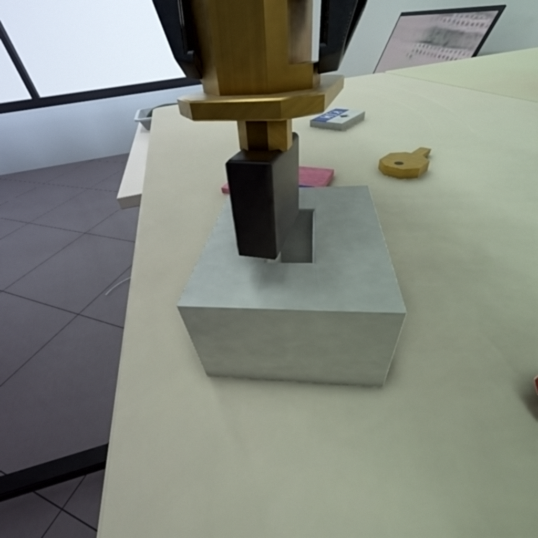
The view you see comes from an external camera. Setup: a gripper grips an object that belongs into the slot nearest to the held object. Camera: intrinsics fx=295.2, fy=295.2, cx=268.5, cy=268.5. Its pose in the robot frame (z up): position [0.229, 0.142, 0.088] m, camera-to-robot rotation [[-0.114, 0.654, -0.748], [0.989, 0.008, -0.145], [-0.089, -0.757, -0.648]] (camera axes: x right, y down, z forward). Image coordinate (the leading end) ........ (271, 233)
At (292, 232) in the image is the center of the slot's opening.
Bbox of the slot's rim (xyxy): [265, 209, 314, 262]
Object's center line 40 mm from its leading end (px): (260, 49)
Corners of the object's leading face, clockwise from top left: (267, 211), (299, 213), (276, 263), (236, 258)
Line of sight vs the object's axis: 61°
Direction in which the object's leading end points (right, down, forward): [0.06, 0.80, 0.59]
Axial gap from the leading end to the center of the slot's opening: 9.4 mm
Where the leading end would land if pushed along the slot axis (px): (274, 260)

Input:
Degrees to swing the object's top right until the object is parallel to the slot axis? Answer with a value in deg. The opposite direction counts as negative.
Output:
-2

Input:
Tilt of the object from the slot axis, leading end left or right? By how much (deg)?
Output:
Left, 2°

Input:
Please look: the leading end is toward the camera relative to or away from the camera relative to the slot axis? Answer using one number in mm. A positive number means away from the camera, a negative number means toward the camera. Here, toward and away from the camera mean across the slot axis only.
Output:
-13.8

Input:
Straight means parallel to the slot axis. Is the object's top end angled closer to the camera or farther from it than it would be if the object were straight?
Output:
It's angled farther from the camera.

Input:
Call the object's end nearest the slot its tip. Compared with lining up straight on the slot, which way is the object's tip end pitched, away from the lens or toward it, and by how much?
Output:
Toward the lens, 4°

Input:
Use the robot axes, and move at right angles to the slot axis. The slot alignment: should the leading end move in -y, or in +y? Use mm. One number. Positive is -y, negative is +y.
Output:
-4.6

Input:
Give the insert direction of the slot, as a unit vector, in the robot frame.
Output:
[0.00, 0.00, -1.00]

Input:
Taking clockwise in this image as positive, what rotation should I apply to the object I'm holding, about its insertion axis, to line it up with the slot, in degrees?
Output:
-10°

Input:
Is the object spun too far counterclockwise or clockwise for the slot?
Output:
Clockwise

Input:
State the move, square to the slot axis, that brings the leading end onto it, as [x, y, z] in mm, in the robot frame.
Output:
[-14.4, 4.6, 0.0]
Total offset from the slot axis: 15.1 mm
